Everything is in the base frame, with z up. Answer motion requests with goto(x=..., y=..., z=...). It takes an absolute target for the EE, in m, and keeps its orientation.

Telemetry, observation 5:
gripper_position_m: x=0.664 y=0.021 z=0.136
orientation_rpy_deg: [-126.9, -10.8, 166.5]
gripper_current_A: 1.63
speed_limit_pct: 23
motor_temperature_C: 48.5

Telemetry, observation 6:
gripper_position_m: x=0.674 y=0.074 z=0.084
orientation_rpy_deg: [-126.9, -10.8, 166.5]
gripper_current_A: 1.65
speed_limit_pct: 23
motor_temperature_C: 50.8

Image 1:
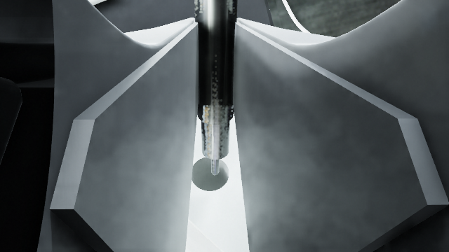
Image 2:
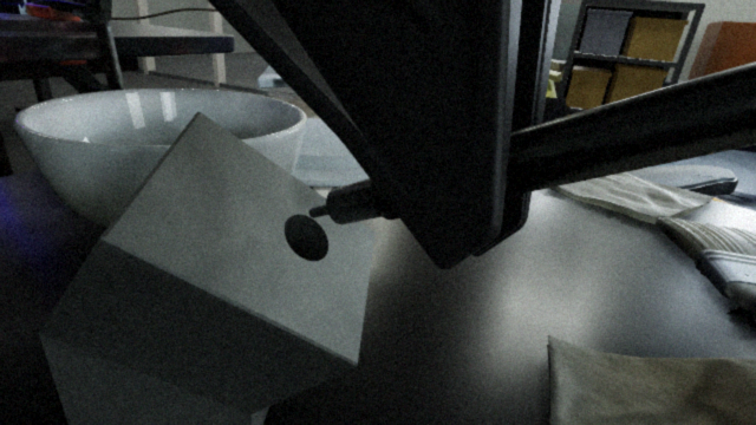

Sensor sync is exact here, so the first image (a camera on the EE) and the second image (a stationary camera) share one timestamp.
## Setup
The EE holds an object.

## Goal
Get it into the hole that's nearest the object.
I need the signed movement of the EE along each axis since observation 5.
x=0.010 y=0.053 z=-0.052
